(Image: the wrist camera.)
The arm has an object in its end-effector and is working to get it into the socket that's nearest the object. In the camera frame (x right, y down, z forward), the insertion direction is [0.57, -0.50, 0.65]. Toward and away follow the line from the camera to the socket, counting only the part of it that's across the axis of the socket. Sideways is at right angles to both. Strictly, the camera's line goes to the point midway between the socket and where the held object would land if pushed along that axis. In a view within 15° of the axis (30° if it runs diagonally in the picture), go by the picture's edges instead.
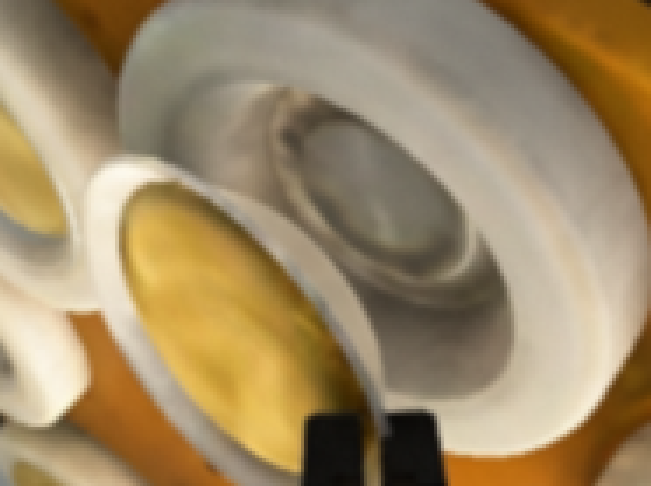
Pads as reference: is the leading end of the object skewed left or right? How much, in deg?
right, 43°

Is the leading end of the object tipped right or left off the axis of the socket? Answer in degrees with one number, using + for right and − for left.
8

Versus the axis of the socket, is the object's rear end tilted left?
yes

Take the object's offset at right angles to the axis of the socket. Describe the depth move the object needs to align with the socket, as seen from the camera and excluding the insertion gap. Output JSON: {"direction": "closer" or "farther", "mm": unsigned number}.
{"direction": "closer", "mm": 6.6}
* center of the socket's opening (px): (336, 255)
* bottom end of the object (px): (280, 310)
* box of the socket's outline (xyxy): [183, 84, 511, 401]
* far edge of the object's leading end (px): (237, 354)
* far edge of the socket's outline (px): (272, 321)
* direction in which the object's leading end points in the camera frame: [0.66, -0.39, 0.64]

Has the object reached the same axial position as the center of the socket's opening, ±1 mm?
no
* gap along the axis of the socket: 12.0 mm
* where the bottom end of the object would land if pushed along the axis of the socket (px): (321, 268)
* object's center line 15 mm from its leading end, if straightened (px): (225, 366)
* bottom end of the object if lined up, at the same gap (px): (294, 298)
